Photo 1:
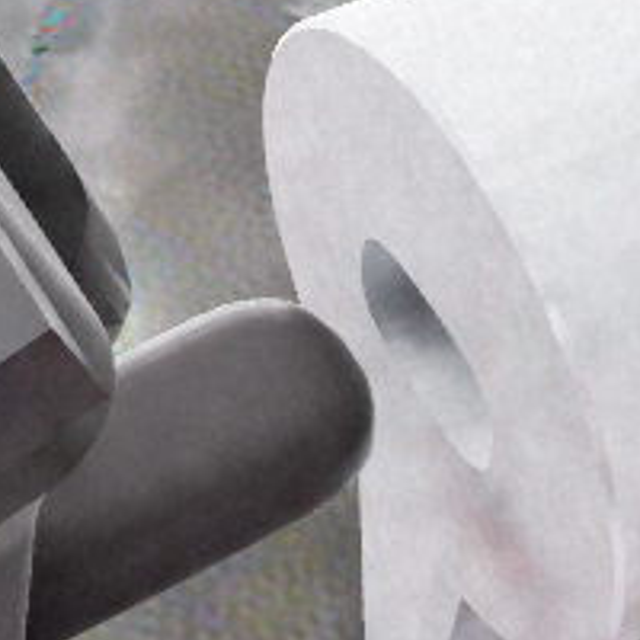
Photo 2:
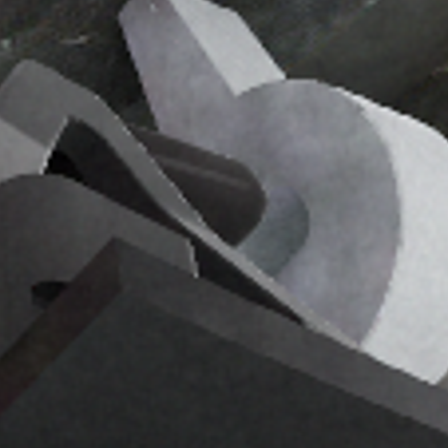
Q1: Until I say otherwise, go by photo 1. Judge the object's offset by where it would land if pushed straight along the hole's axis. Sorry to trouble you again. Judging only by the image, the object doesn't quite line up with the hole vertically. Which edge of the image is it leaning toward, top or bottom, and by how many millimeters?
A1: Top, 2 mm
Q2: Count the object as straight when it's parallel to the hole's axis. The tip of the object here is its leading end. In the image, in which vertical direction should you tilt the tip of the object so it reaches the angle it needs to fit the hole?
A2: Down
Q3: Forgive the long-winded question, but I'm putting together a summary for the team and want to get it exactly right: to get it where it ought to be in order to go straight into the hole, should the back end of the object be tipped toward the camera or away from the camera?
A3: Toward
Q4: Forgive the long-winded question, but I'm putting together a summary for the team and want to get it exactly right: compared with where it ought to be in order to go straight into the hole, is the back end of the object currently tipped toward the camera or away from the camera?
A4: Away
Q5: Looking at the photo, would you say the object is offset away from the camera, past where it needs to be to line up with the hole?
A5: Yes
